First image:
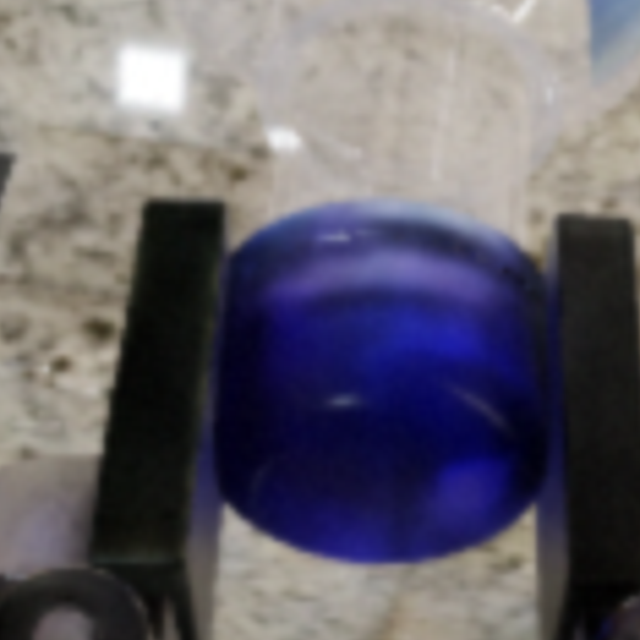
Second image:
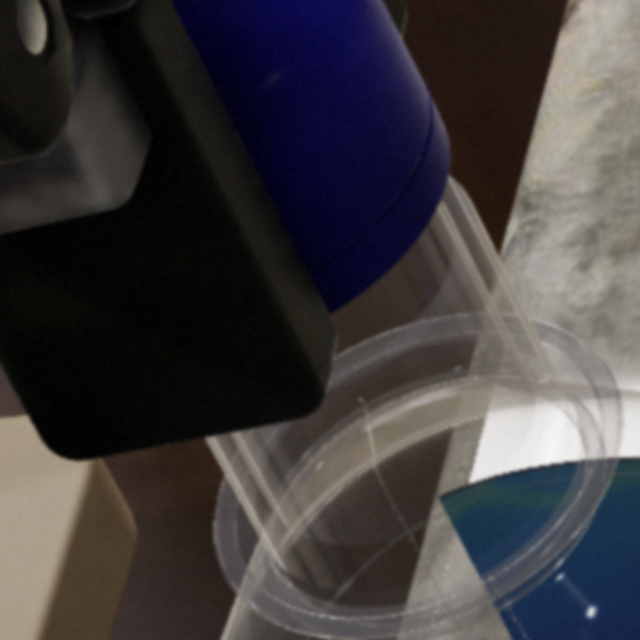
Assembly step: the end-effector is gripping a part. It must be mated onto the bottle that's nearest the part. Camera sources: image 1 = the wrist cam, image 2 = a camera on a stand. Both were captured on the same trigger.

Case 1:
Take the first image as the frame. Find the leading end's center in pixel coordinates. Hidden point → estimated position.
[382, 307]
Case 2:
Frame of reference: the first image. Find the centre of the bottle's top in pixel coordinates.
[393, 262]
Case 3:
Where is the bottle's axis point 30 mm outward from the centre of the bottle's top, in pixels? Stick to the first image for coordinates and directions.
[365, 536]
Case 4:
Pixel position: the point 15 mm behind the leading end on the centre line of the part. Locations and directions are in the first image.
[378, 445]
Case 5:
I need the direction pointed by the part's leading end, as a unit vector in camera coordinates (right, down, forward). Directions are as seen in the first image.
[0.00, -0.71, 0.70]
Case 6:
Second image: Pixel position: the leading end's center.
[252, 216]
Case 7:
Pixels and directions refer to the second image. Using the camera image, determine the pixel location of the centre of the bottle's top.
[315, 276]
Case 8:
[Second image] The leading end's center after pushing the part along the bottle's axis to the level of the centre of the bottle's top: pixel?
[288, 286]
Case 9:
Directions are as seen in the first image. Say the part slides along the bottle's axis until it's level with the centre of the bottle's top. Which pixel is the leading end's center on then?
[389, 247]
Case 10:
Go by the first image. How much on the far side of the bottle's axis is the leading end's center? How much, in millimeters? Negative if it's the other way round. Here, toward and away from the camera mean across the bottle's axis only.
-2.1
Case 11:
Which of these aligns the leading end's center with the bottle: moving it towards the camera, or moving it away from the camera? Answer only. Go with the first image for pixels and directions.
away
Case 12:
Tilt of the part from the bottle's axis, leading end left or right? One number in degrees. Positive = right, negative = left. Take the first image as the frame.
-3
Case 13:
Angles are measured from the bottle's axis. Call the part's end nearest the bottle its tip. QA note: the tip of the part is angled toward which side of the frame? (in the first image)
Left
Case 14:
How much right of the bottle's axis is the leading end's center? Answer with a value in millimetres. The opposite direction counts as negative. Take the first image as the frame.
-0.5
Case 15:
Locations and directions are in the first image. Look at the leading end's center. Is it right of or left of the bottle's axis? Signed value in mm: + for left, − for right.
0.5
